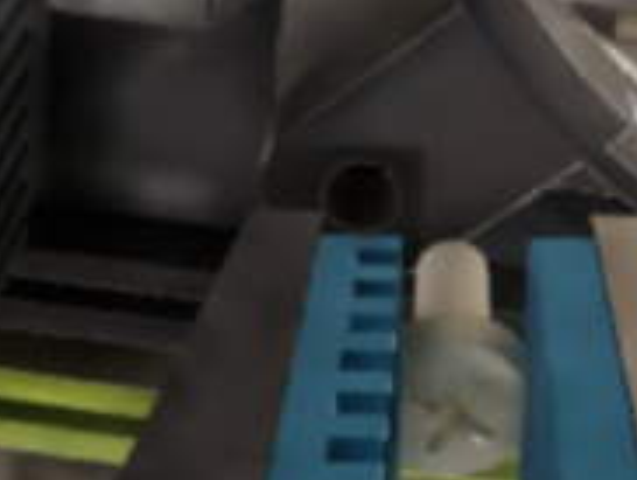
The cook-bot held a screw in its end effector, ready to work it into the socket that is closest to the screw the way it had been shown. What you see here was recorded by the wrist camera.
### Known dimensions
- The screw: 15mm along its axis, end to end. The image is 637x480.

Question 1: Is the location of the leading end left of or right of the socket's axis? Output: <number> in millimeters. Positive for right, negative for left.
5.4
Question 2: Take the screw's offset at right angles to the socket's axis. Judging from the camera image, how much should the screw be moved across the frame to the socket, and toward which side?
5.4 mm toward the left
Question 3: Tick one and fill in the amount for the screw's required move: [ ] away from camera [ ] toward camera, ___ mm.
Toward camera, 1.7 mm
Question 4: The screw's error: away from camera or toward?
Away from the camera.
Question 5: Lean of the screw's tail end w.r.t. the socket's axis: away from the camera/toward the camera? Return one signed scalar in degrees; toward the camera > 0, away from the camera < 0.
1.1
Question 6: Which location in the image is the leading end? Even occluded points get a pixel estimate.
x=451, y=268
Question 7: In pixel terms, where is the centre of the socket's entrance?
x=361, y=196
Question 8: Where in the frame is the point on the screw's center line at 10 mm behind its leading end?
x=452, y=360
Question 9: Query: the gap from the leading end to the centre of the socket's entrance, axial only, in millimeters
4.6 mm
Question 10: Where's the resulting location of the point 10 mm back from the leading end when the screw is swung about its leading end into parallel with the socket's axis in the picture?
x=448, y=363
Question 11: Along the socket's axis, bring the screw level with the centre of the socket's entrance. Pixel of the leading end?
x=453, y=230
